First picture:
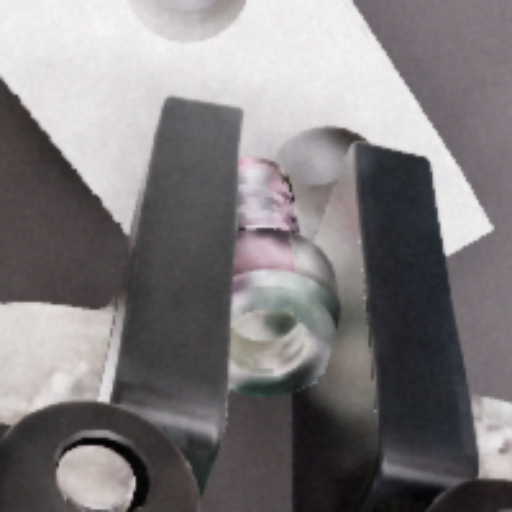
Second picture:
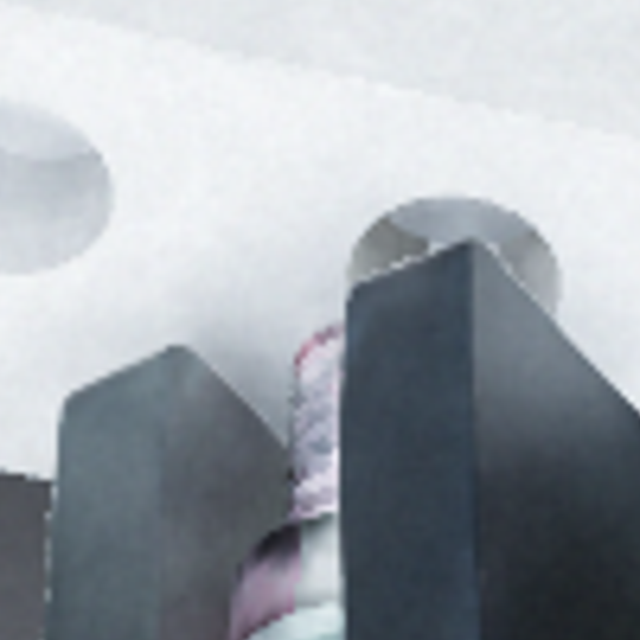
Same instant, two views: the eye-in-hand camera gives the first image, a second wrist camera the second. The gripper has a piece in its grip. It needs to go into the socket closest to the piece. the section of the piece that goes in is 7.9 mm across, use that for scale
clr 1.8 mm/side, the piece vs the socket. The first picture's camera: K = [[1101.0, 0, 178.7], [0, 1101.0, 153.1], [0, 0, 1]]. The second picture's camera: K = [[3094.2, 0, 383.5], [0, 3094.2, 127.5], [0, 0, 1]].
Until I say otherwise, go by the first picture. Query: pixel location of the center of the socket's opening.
[325, 179]
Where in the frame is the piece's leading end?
[252, 192]
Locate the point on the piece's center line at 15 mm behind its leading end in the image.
[261, 280]
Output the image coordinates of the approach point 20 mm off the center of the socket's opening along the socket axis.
[355, 283]
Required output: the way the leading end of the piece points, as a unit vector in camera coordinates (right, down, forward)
[0.01, -0.48, 0.88]
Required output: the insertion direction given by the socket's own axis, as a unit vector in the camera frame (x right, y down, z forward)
[0.00, -0.40, 0.91]
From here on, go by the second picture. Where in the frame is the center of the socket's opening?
[453, 282]
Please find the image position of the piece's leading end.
[366, 372]
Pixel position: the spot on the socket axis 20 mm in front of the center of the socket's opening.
[433, 538]
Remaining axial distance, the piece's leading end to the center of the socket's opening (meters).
0.001 m
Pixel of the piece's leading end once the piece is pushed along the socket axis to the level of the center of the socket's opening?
[367, 360]
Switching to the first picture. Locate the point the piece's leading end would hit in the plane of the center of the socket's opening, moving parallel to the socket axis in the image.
[252, 187]
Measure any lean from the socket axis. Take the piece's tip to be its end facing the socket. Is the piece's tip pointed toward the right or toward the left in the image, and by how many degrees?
Toward the right, 2°
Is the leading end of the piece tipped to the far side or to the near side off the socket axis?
near side
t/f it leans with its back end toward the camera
false
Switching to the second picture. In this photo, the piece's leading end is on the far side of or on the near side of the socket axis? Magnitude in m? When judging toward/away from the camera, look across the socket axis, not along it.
0.006 m to the far side
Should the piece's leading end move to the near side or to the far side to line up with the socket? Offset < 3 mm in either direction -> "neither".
near side
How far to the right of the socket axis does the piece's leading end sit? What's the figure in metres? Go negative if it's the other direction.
-0.004
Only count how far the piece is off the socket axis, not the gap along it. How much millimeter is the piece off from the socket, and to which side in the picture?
4 mm to the left
